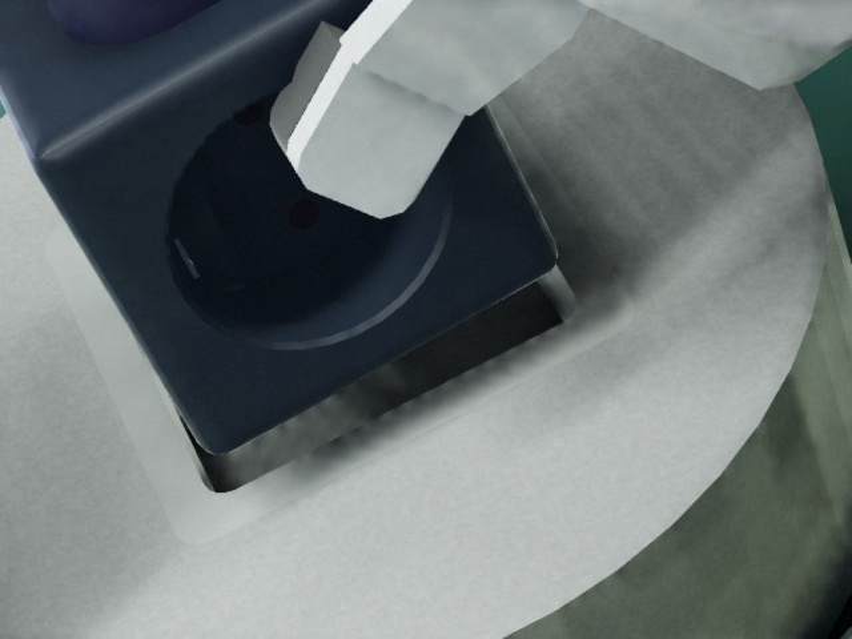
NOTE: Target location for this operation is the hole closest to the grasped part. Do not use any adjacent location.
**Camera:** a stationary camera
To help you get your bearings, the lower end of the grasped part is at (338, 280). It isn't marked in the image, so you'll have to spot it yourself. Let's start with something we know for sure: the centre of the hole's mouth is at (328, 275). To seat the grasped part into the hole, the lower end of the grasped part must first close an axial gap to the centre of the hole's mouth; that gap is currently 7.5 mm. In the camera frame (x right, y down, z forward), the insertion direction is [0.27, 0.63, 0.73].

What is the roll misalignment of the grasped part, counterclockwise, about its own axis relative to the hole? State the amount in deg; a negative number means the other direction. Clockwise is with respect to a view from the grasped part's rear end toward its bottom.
1
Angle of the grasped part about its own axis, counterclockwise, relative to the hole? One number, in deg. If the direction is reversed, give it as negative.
1
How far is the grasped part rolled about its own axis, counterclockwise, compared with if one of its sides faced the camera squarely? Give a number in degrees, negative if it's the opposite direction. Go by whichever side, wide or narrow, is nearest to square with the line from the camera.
1
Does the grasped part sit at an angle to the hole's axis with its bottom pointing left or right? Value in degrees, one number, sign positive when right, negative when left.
3
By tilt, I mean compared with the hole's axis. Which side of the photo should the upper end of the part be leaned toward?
The right.
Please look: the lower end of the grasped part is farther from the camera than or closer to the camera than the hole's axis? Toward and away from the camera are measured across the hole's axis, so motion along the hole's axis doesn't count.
Closer
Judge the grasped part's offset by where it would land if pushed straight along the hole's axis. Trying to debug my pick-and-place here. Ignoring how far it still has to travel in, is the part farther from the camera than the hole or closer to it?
Closer
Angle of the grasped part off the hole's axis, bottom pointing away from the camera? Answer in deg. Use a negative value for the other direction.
-12
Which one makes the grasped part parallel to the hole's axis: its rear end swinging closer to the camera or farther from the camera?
Closer
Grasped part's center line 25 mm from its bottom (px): (267, 150)
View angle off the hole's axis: 45°
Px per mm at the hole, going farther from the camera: 4.7
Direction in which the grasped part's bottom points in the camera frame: [0.39, 0.73, 0.56]
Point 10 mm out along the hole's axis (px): (308, 232)
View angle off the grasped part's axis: 57°
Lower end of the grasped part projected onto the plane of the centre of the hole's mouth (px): (352, 313)
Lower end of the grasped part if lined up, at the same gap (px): (313, 242)
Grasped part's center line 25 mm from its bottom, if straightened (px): (285, 166)
